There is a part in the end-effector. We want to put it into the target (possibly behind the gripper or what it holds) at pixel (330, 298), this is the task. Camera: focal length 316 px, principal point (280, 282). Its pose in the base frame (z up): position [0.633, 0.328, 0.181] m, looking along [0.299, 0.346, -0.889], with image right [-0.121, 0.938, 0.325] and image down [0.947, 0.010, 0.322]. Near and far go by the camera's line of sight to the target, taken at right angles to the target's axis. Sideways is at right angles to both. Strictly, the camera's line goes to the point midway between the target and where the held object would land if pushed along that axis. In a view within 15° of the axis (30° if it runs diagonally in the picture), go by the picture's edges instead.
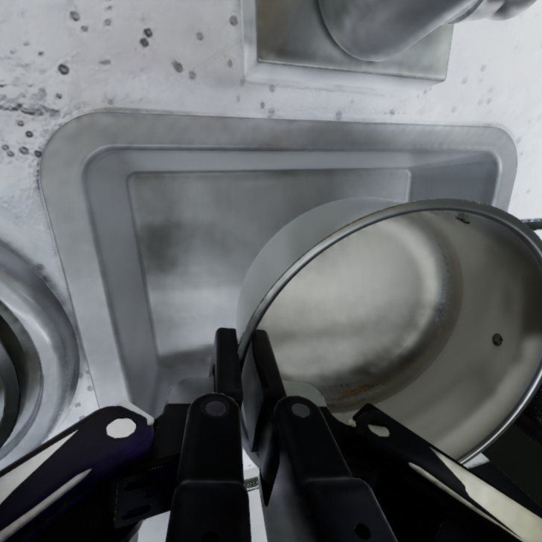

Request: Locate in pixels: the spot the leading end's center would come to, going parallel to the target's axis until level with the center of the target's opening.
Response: (333, 298)
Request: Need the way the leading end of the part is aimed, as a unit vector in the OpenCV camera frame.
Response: [-0.19, -0.37, 0.91]
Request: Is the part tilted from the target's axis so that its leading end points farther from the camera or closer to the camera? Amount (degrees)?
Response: Farther, 5°
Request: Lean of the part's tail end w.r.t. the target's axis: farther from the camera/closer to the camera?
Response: Closer
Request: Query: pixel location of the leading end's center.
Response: (344, 306)
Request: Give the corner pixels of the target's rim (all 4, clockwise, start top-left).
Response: (76, 148), (506, 150), (457, 373), (142, 458)
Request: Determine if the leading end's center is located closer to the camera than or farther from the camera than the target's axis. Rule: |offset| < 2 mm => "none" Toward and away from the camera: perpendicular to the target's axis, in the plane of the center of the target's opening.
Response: none
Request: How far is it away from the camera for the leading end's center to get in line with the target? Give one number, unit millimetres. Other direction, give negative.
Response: -1.3
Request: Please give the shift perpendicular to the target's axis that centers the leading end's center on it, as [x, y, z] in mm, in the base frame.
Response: [0.3, -1.8, 0.0]
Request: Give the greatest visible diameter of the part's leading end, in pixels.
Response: 194 px
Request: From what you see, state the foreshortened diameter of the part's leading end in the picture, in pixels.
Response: 163 px
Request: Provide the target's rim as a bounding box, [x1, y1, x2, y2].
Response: [76, 148, 506, 458]
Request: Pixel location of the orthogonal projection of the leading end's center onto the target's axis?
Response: (341, 307)
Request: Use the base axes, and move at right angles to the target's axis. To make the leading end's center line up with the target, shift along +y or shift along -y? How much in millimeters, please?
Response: -y, 1.8 mm
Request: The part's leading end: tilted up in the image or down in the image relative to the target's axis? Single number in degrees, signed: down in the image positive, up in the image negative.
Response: -7
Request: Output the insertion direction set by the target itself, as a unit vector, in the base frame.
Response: [0.00, 0.00, -1.00]
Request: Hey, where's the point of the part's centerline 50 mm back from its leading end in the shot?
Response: (391, 361)
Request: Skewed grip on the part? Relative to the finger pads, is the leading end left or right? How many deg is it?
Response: 0°
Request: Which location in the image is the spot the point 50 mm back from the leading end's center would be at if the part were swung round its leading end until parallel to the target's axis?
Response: (406, 354)
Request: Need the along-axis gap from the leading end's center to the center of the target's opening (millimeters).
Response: 12.3 mm
